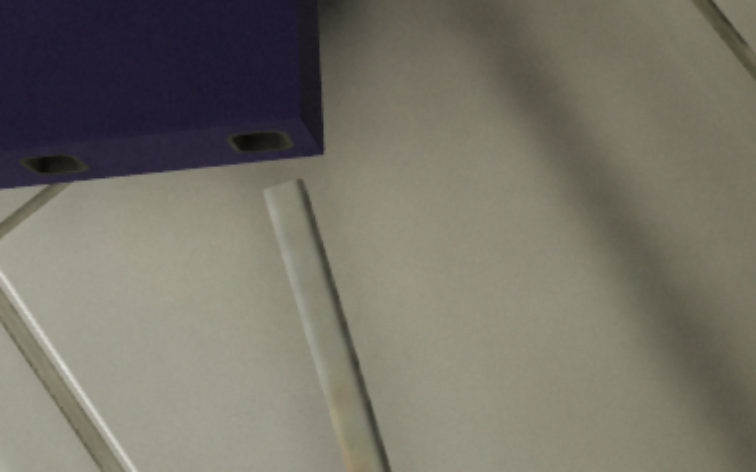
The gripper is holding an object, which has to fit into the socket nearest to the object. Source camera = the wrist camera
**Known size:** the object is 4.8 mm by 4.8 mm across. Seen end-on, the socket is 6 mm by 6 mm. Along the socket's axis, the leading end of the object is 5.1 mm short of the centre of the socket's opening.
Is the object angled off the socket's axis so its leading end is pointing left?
yes

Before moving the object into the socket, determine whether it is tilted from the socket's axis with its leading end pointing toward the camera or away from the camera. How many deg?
toward, 5 degrees

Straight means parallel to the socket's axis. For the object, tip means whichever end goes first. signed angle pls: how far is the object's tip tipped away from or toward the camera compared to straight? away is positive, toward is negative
-5°

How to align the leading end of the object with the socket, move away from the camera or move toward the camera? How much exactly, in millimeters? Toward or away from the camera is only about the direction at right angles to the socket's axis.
toward, 1.8 mm
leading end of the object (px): (284,187)
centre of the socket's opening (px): (260,141)
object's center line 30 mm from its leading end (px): (360,441)
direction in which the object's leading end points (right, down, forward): [-0.28, -0.93, 0.25]
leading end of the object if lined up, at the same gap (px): (261,183)
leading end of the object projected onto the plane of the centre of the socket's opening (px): (282,146)
